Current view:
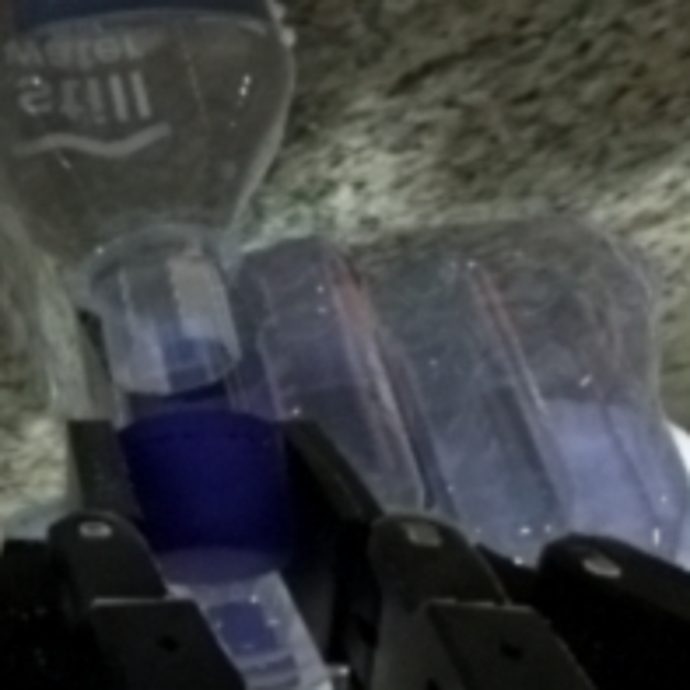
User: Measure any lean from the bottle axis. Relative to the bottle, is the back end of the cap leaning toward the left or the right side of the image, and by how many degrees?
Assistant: Toward the left side, 6 degrees
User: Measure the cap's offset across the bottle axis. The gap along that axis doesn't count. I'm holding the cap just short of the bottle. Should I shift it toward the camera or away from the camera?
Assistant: I should shift it away from the camera.
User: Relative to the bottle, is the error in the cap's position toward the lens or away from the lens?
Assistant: Toward the lens
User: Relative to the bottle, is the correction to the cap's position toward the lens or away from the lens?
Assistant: Away from the lens
